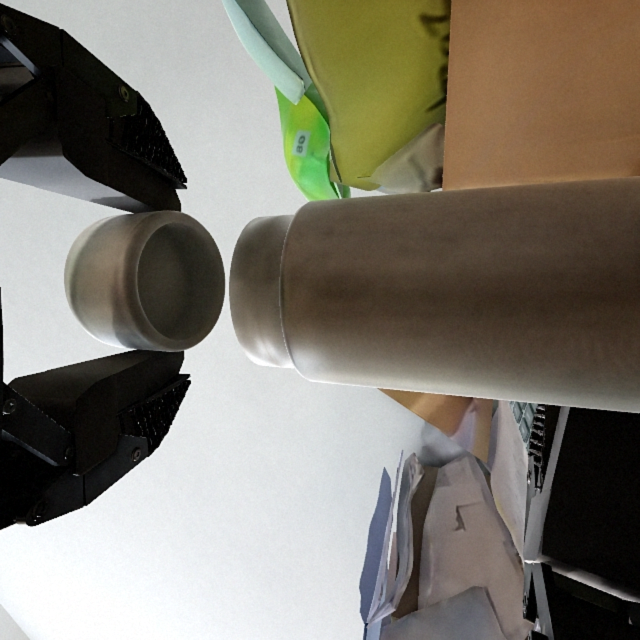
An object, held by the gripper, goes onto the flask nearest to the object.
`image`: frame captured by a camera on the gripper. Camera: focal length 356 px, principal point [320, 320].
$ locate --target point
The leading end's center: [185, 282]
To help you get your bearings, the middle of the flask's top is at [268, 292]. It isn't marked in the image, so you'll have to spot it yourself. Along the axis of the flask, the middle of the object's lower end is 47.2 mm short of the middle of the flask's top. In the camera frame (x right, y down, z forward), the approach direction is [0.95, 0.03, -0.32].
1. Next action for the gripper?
Shift the object 4 mm down in the image and 13 mm towards the camera. Then push it straight on.
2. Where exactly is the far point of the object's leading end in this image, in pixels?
[226, 283]
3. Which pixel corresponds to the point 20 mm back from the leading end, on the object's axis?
[151, 282]
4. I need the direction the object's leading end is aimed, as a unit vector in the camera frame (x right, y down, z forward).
[0.94, 0.04, -0.35]
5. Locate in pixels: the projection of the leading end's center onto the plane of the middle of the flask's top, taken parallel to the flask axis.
[282, 281]
